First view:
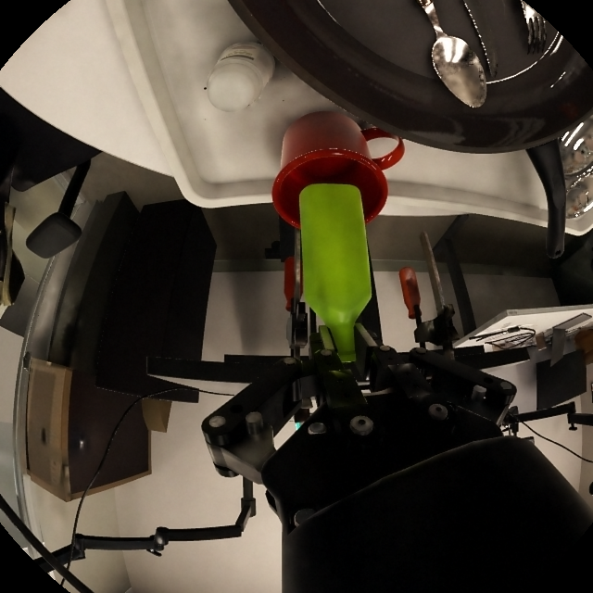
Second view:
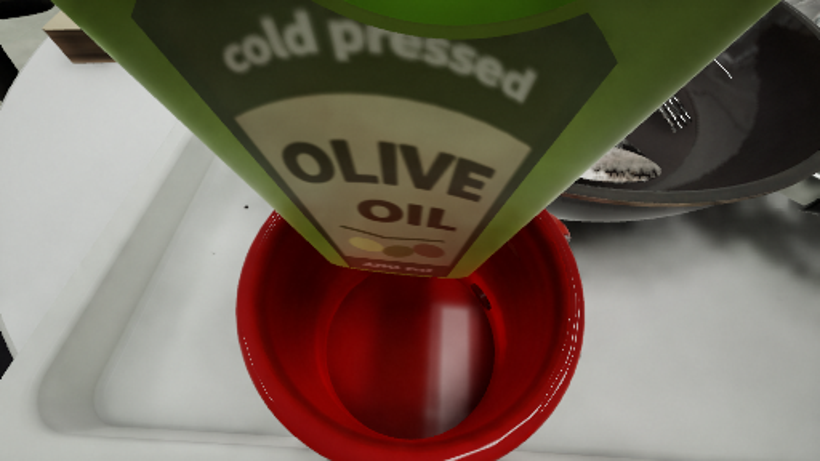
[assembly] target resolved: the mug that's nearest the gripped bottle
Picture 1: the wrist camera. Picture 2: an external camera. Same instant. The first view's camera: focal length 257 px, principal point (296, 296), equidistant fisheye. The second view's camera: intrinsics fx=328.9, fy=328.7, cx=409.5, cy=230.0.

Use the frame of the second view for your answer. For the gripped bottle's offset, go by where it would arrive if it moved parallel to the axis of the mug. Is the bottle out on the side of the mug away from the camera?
Yes
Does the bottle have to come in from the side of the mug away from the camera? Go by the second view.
Yes
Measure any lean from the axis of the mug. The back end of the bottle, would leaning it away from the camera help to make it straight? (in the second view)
Yes
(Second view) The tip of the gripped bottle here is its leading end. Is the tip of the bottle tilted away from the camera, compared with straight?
Yes
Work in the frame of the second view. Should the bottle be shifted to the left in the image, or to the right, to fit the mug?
It should be shifted to the right.
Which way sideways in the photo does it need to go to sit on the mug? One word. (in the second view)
right
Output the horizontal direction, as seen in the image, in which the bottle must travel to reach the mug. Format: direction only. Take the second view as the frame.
right
